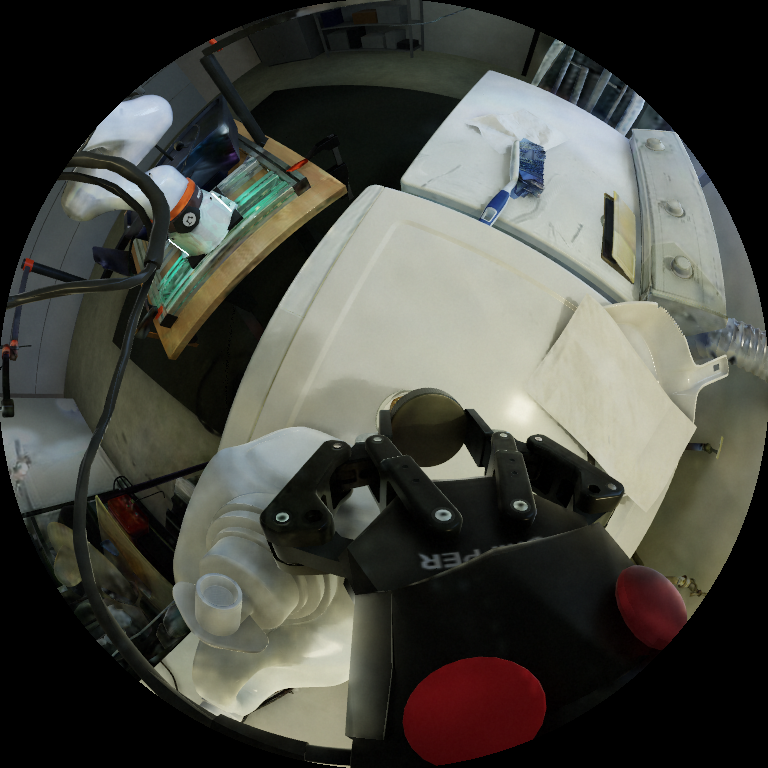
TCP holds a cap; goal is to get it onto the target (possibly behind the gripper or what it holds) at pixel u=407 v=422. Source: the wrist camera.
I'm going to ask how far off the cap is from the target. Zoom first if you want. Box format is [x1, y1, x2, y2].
[310, 360, 490, 540]
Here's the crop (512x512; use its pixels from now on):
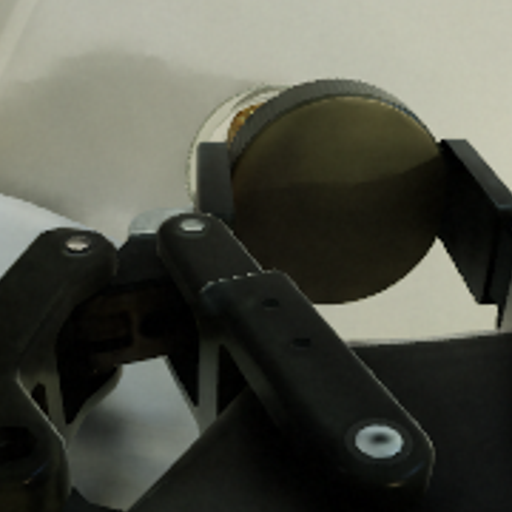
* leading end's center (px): [329, 184]
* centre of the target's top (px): [275, 177]
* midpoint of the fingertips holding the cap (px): [332, 175]
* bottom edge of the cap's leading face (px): [322, 281]
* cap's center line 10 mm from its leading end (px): [337, 201]
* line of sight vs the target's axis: 7°
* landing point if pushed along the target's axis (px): [326, 178]
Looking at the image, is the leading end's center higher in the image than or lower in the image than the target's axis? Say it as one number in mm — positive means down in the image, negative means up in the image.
0
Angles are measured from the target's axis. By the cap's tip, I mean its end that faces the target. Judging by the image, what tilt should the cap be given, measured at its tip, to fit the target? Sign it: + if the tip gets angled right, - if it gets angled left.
8°
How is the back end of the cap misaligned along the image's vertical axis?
Tilted down
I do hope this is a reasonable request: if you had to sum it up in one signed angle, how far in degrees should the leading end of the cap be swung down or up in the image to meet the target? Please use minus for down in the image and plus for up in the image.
-14°
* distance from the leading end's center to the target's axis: 13 mm
